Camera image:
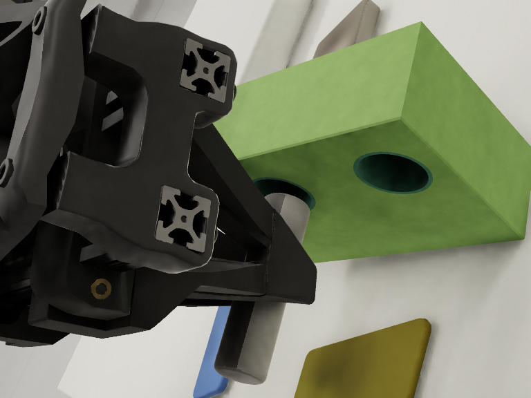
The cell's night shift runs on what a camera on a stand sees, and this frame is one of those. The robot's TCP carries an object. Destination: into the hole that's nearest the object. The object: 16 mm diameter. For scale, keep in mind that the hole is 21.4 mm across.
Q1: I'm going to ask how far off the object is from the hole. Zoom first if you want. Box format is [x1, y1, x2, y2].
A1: [160, 100, 420, 360]
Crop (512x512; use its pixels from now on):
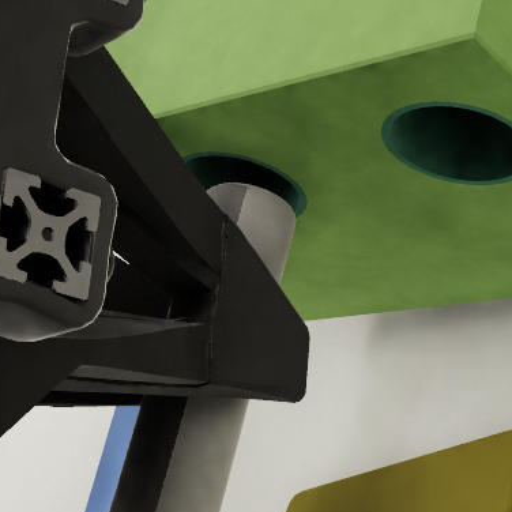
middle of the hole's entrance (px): (239, 188)
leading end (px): (251, 202)
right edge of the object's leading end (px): (297, 215)
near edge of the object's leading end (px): (257, 181)
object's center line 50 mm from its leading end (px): (170, 489)
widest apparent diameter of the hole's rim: 124 px
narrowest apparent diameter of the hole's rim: 56 px
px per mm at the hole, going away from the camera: 2.6
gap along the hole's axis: 5.6 mm
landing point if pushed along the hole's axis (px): (259, 173)
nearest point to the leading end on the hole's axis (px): (230, 217)
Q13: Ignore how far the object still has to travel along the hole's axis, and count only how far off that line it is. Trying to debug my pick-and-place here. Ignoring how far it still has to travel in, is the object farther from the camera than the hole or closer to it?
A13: Closer
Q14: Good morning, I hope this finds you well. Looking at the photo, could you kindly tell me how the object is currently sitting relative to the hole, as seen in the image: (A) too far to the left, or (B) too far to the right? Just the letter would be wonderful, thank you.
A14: B
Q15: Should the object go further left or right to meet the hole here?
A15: left
